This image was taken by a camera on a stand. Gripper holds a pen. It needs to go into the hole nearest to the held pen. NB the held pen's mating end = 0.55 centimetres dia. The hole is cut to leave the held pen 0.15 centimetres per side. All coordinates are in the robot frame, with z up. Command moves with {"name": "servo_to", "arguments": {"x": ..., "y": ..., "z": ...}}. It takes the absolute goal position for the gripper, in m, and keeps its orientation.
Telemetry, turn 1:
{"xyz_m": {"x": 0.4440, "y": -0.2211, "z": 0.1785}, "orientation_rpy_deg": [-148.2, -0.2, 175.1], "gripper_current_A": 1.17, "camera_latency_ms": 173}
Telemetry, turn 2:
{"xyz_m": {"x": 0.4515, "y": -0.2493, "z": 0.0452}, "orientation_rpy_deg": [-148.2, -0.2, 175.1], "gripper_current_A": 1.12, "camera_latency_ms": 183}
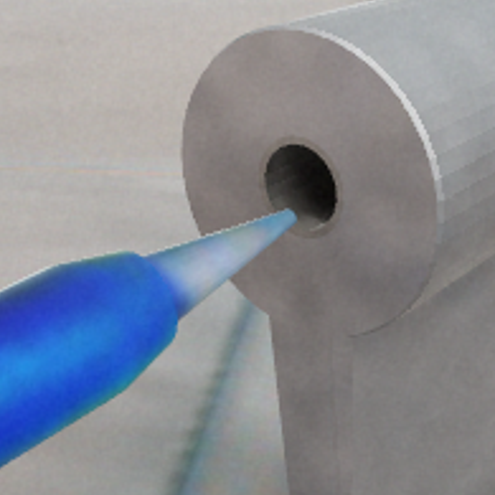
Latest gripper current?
1.12 A
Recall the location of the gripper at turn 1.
{"x": 0.4440, "y": -0.2211, "z": 0.1785}
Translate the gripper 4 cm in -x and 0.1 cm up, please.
{"name": "servo_to", "arguments": {"x": 0.4115, "y": -0.2493, "z": 0.0462}}
